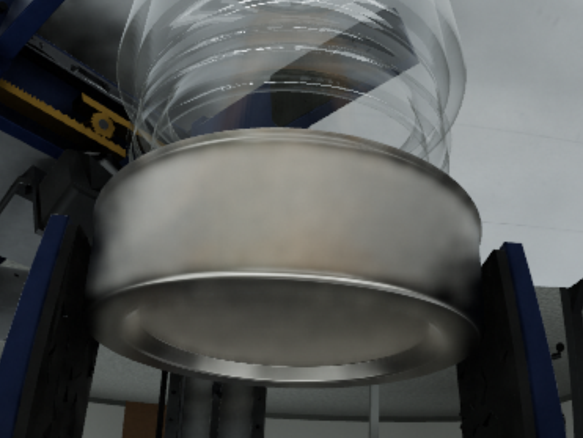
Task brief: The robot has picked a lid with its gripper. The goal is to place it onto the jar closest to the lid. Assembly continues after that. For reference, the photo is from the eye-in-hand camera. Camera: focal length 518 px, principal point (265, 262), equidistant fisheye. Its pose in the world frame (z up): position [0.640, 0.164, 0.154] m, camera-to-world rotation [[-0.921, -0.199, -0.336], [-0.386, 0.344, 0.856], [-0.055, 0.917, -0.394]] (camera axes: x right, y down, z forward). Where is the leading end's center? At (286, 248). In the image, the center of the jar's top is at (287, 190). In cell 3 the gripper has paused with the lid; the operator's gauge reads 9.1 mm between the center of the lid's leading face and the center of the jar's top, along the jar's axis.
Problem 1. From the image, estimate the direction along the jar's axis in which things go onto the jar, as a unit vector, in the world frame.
[0.00, 0.00, -1.00]

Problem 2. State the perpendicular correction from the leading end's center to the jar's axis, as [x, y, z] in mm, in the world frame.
[2.7, -5.4, 0.0]

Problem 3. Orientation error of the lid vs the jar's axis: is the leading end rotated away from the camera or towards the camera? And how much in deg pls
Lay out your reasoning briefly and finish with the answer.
If it were straight, the lid would be seen about 65° from end-on
It's seen about 64° from end-on
Its back end leans 65 - 64 = 1° towards the camera, so its leading end points away from the camera
Answer: 1 degree away

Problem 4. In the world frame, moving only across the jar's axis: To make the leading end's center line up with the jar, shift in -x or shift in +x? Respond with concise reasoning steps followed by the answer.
Move right ≈ -0.3 mm, along [-0.92, -0.40, 0.00]
Move away from the camera ≈ -6.1 mm, along [-0.40, 0.92, 0.00]
x: -0.3 × -0.92 + -6.1 × -0.4 = 2.7 mm
Answer: +x

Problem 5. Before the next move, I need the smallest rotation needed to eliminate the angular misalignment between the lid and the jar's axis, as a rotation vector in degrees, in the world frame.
[-1, 0, 0]

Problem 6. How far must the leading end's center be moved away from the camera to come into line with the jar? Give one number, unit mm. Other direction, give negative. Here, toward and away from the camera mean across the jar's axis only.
-6.1

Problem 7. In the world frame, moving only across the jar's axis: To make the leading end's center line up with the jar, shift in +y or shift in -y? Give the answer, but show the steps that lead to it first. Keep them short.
Move right ≈ -0.3 mm, along [-0.92, -0.40, 0.00]
Move away from the camera ≈ -6.1 mm, along [-0.40, 0.92, 0.00]
y: -0.3 × -0.4 + -6.1 × 0.92 = -5.5 mm
Answer: -y

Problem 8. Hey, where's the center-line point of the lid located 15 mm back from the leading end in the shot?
(283, 322)

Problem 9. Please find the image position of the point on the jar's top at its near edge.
(291, 78)

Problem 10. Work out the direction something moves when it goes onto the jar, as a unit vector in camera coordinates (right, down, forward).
[0.05, -0.92, 0.39]

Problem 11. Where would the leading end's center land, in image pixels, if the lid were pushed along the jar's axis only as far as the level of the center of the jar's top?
(288, 206)
